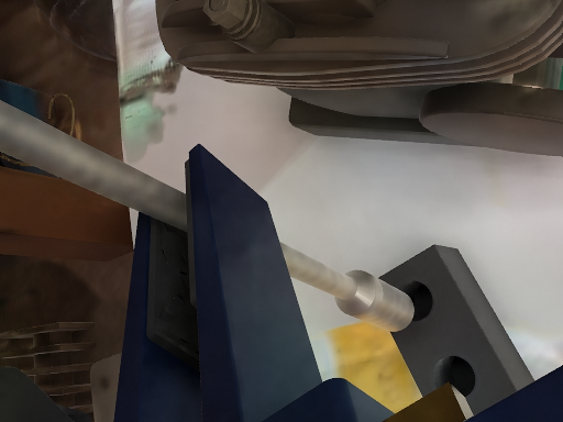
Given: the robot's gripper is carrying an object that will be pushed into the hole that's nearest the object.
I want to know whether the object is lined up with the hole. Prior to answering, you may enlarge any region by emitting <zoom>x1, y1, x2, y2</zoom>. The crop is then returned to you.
<zoom>300, 210, 490, 400</zoom>
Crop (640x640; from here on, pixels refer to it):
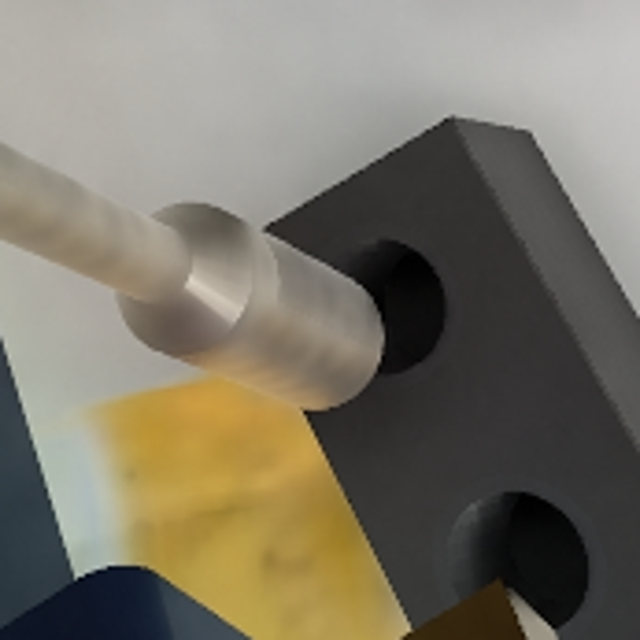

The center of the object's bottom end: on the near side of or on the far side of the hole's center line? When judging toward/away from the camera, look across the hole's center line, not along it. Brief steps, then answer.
Leading end at [318, 340], hole at [379, 306]
Gap along the axis ≈ 30.1 mm
Pushed straight in, it lands at [404, 333]
Its miss has a component of 22.2 px to the near side
Scale that way ≈ 7.17 px/mm
Offset = 22.2 / 7.17 = 3.1 mm
So: Near side

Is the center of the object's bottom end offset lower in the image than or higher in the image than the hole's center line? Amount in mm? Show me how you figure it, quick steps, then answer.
Leading end at [318, 340], hole at [379, 306]
Gap along the axis ≈ 30.1 mm
Pushed straight in, it lands at [404, 333]
Its miss has a component of 28.2 px toward the bottom of the picture
Scale that way ≈ 7.58 px/mm
Offset = 28.2 / 7.58 = 3.7 mm
So: 3.7 mm lower

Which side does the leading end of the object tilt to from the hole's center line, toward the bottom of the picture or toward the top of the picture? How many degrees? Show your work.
Leading end at [318, 340]
50 mm back along its center line: [117, 251]
If it were straight, that would be at [127, 356]
The difference has a component of 105.7 px toward the top of the picture
At about 10.08 px/mm, that's 105.7 / 10.08 = 10.5 mm
Its back end leans asin(10.5 / 50) = 12° that way, so its leading end points toward the bottom of the picture
So: 12° down

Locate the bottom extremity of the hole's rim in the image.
[386, 376]

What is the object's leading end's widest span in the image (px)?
140

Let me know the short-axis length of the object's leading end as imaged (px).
128

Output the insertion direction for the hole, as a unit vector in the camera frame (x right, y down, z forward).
[0.54, 0.11, 0.83]

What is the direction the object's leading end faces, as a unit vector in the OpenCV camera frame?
[0.56, 0.31, 0.77]
